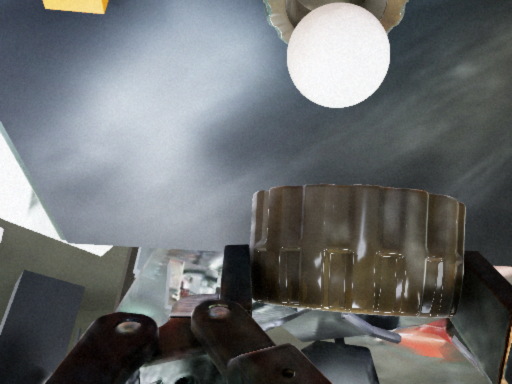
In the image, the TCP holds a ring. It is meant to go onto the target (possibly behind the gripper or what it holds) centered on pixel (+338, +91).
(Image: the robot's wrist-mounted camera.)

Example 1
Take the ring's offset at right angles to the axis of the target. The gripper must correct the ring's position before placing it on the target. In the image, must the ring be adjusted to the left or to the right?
To the left
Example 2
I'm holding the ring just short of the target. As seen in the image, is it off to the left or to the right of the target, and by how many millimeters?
To the right, 5.0 mm
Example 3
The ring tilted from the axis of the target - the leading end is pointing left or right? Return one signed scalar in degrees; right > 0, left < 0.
3
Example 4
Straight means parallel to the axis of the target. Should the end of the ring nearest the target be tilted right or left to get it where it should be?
left
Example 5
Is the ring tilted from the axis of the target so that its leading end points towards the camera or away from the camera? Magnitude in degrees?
towards, 26 degrees
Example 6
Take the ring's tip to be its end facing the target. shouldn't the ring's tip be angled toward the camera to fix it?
no
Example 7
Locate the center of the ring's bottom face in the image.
(355, 201)
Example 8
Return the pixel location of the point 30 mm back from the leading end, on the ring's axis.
(350, 303)
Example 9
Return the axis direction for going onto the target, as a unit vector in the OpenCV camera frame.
[0.08, -0.81, 0.57]
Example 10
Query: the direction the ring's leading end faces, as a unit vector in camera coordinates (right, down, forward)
[0.07, -0.99, 0.16]
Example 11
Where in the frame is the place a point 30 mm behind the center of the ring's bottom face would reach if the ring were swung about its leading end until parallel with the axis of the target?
(357, 293)
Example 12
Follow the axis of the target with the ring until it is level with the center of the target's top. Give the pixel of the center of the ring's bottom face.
(352, 90)
